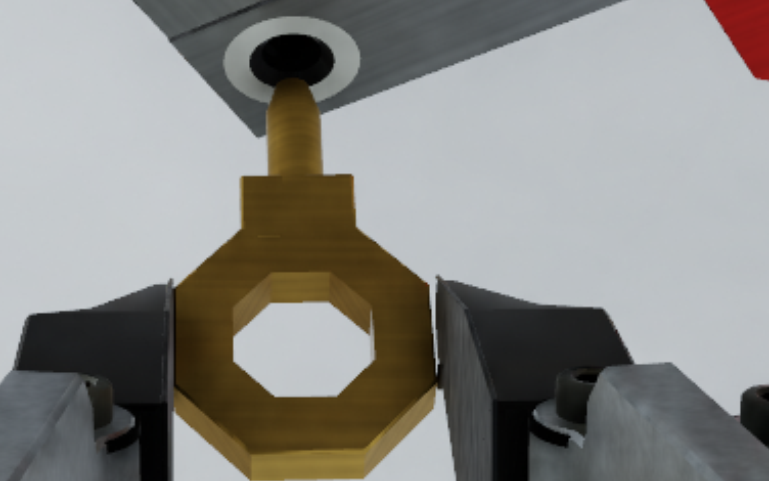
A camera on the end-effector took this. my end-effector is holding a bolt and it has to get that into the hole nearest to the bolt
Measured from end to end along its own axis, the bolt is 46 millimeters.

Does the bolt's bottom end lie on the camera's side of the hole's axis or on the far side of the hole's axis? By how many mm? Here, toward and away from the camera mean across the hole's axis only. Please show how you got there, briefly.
Leading end at [291, 86], hole at [292, 61]
Gap along the axis ≈ 0.8 mm
Pushed straight in, it lands at [291, 80]
Its miss has a component of 19.2 px away from the camera
Scale that way ≈ 5.86 px/mm
Offset = 19.2 / 5.86 = 3.3 mm
Final answer: Far side, 3.3 mm

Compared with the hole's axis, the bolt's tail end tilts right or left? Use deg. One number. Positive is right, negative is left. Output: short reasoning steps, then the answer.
Leading end at [291, 86]
30 mm back along its center line: [301, 326]
If it were straight, that would be at [303, 316]
The difference has a component of 2.7 px left
At about 9.88 px/mm, that's 2.7 / 9.88 = 0.3 mm
Its tail end leans asin(0.3 / 30) = 1° that way, so its leading end points right
Final answer: -1

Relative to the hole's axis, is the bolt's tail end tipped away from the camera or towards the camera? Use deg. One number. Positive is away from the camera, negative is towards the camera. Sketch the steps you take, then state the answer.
If it were straight, the bolt would be seen about 50° from end-on
It's seen about 54° from end-on
Its tail end leans 54 - 50 = 4° away from the camera, so its leading end points towards the camera
Final answer: 4
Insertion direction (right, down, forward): [-0.02, -0.70, 0.71]
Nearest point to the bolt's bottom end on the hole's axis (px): [292, 66]
